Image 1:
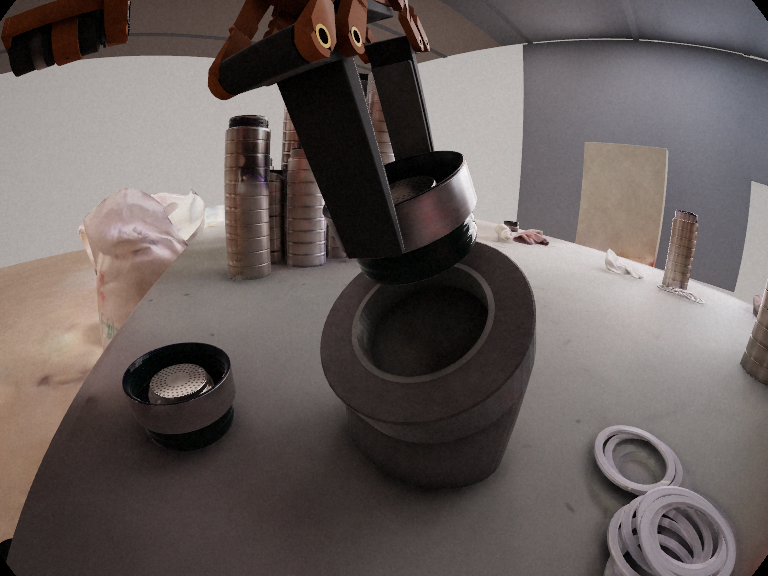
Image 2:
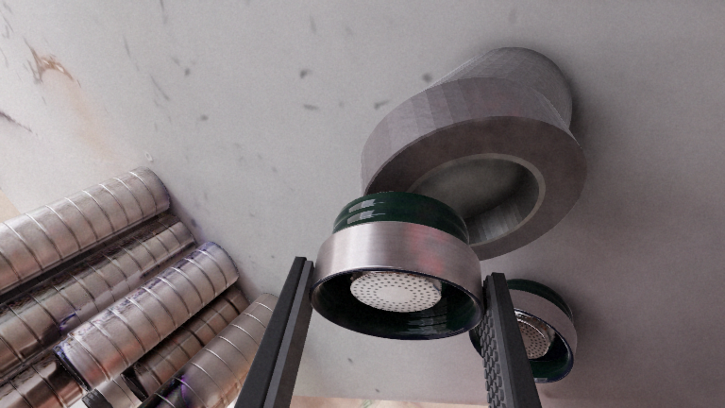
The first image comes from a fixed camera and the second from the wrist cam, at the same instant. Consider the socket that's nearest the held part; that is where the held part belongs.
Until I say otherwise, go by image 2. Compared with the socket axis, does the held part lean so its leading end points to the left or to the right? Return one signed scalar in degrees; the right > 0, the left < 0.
10
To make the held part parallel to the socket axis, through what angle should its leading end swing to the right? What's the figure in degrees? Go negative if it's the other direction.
-10
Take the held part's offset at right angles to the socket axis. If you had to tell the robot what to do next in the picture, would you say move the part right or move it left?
I'd say move it right.
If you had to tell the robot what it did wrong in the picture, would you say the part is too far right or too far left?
I'd say it's too far left.
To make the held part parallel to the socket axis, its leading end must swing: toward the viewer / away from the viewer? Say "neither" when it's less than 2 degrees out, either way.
neither
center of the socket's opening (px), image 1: (419, 314)
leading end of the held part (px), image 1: (418, 247)
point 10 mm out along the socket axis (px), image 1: (412, 300)
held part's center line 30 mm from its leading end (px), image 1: (396, 193)
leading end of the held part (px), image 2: (399, 232)
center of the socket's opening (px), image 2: (470, 207)
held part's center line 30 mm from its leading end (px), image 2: (394, 294)
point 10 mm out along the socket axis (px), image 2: (475, 224)
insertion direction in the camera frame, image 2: [-0.04, -0.75, 0.66]
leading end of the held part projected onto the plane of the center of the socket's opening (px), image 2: (397, 216)
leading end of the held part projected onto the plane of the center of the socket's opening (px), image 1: (424, 260)
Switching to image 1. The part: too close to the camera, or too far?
Too far
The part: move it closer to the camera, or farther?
Closer
